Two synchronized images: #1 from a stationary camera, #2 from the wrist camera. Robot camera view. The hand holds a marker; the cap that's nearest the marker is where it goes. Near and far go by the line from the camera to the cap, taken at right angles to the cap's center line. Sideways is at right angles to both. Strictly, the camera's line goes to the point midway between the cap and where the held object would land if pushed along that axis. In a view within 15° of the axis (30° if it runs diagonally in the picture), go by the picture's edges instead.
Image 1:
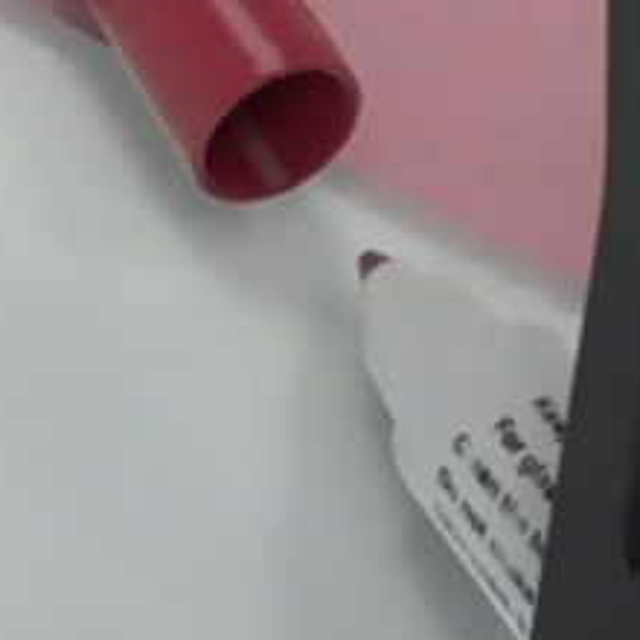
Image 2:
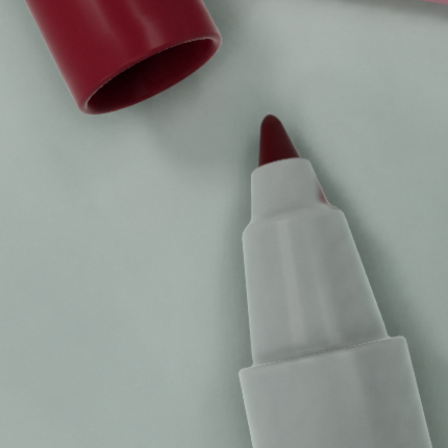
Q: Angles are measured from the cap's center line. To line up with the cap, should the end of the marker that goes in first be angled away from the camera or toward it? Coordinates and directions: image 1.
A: toward

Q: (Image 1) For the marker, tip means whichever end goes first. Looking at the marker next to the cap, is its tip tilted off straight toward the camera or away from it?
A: Its tip is tilted off away from the camera.

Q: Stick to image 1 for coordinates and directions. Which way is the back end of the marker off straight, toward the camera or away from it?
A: Toward the camera, by 19°.

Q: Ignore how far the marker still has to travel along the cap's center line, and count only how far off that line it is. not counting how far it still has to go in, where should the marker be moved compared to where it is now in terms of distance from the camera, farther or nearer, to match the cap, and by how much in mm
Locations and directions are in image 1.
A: nearer, 9.8 mm

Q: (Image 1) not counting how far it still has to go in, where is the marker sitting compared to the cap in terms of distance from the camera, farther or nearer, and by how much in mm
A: farther, 9.8 mm
